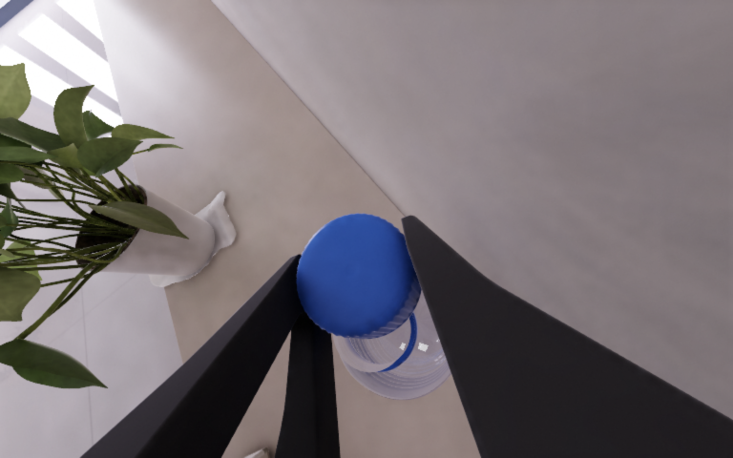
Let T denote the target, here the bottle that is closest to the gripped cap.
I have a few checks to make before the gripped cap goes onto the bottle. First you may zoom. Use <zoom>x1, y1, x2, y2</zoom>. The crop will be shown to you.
<zoom>210, 180, 460, 430</zoom>
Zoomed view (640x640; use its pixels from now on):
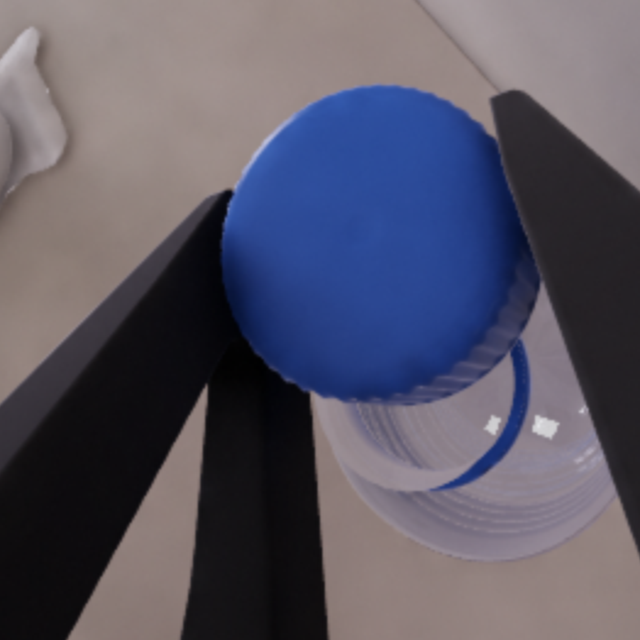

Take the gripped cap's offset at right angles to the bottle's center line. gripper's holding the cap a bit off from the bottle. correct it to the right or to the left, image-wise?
to the left

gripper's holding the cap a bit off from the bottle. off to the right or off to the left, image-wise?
to the right

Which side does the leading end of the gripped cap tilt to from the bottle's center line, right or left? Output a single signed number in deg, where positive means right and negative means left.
+1.4

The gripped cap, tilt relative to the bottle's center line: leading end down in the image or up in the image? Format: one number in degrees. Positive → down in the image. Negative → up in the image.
+2.7

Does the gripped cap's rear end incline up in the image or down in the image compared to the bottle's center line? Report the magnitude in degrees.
2.7° up

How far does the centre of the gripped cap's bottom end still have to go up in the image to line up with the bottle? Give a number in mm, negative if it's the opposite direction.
-13.2
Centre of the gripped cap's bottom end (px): (401, 252)
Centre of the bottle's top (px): (405, 378)
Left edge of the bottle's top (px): (312, 377)
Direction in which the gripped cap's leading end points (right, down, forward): [0.30, 0.37, 0.88]
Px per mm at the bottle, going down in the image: 8.3
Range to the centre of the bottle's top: 8.7 cm
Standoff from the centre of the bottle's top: 19.7 mm
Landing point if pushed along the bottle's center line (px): (441, 273)
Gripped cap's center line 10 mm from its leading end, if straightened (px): (371, 237)
